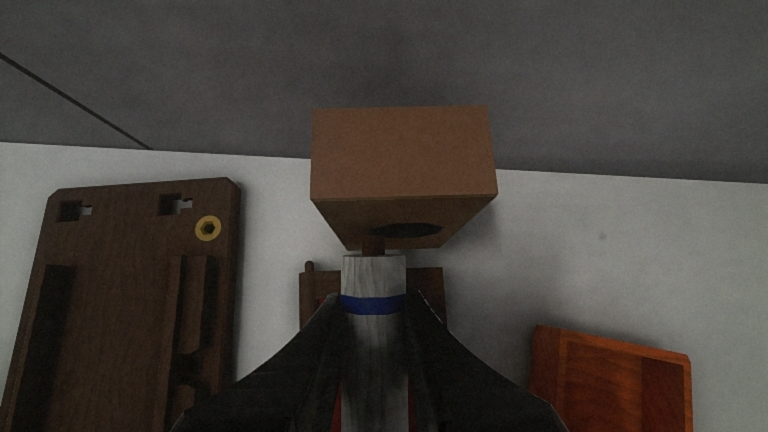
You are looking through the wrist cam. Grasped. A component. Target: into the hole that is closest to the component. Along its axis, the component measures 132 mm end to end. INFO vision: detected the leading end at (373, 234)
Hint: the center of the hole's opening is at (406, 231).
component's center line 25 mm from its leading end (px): (373, 299)
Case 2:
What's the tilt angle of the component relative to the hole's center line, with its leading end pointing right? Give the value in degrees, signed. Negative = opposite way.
1
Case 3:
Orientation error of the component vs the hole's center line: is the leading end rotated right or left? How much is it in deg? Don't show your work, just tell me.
1 deg right
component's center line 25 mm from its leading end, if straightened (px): (374, 300)
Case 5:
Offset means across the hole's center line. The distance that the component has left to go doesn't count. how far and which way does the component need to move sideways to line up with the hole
13.1 mm right
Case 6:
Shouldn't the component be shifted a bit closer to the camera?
No
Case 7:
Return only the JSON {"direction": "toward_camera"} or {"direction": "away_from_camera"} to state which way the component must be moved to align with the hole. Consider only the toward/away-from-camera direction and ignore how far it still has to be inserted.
{"direction": "away_from_camera"}
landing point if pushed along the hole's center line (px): (373, 230)
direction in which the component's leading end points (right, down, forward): [-0.01, -1.00, 0.08]
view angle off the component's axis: 89 deg
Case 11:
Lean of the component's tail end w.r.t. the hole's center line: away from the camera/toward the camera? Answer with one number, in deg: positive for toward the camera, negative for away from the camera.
-10
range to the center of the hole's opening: 12.6 cm
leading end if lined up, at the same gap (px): (406, 234)
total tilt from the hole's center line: 10 deg
